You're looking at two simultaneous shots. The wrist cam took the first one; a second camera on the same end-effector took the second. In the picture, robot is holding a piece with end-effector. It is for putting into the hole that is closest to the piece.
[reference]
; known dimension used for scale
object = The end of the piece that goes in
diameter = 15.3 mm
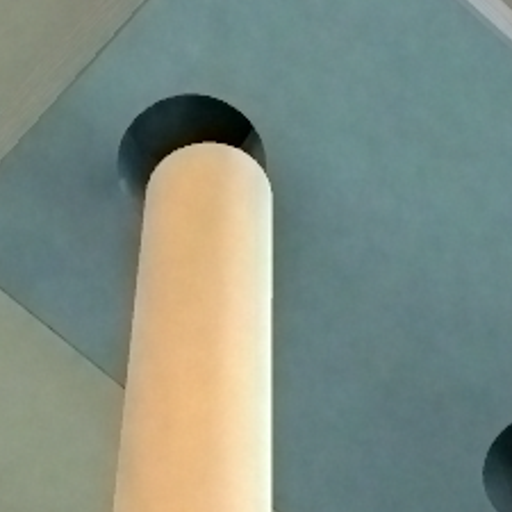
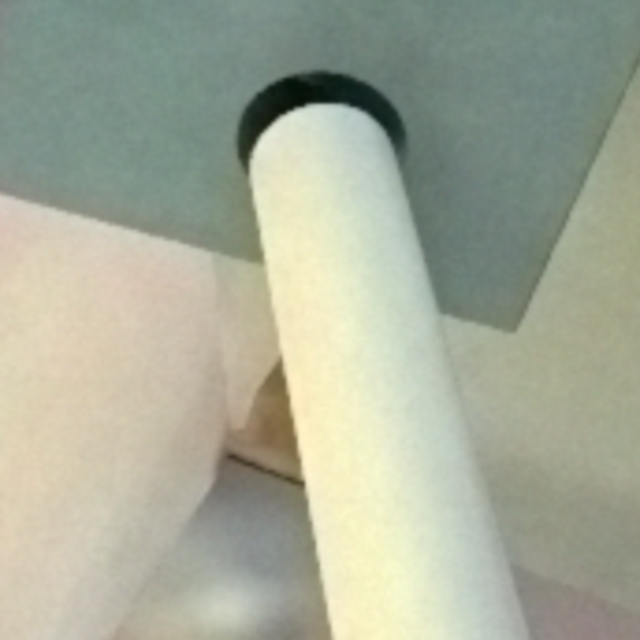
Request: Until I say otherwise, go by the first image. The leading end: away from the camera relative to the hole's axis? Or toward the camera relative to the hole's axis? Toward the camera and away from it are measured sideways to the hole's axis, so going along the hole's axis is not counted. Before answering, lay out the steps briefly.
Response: The first image: leading end at [208, 196], hole at [191, 165]
The second image: leading end at [322, 164], hole at [322, 144]
Let g be the gap along the axis, d the offset away from the first image's camera, and s the offset to the right in the first image
s ≈ 2.0 mm
In the first image it looks 3.7 mm out along the axis: 0.32 g + 0.95 d - 0.01 s = 3.7
In the second image it looks 2.0 mm out along the axis: 0.55 g - 0.44 d - 0.71 s = 2.0
Solving: g = 7.4 mm, d = 1.4 mm
Final answer: Away

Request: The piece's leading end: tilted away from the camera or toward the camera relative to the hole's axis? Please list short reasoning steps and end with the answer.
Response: Leading end at [208, 196]
50 mm back along its center line: [199, 443]
If it were straight, that would be at [217, 365]
The difference has a component of 80.3 px away from the camera
At about 9.15 px/mm, that's 80.3 / 9.15 = 8.8 mm
Its tail end leans asin(8.8 / 50) = 10° that way, so its leading end points toward the camera
Final answer: Toward

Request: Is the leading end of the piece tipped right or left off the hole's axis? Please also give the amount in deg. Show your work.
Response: Leading end at [208, 196]
50 mm back along its center line: [199, 443]
If it were straight, that would be at [217, 365]
The difference has a component of 20.4 px left
At about 10.13 px/mm, that's 20.4 / 10.13 = 2.0 mm
Its tail end leans asin(2.0 / 50) = 2° that way, so its leading end points right
Final answer: Right, 2 deg

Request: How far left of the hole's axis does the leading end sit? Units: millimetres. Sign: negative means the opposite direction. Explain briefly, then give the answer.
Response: Leading end at [208, 196], hole at [191, 165]
Gap along the axis ≈ 7.4 mm
Pushed straight in, it lands at [207, 176]
Its miss has a component of 16.0 px right
Scale that way ≈ 8.17 px/mm
Offset = 16.0 / 8.17 = 2.0 mm
Final answer: -2.0
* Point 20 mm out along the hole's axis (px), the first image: [192, 221]
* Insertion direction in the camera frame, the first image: [0.06, -0.40, 0.91]
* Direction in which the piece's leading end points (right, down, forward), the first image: [0.09, -0.56, 0.82]
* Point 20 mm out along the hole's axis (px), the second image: [311, 253]
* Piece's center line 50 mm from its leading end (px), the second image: [393, 461]
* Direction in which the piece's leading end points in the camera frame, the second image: [-0.24, -0.56, 0.80]
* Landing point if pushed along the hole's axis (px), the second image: [326, 125]

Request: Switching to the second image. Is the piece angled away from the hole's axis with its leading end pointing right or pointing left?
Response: Left

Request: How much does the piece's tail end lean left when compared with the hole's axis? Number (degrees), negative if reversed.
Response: -10

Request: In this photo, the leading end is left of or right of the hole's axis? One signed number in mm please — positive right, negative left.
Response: +0.2
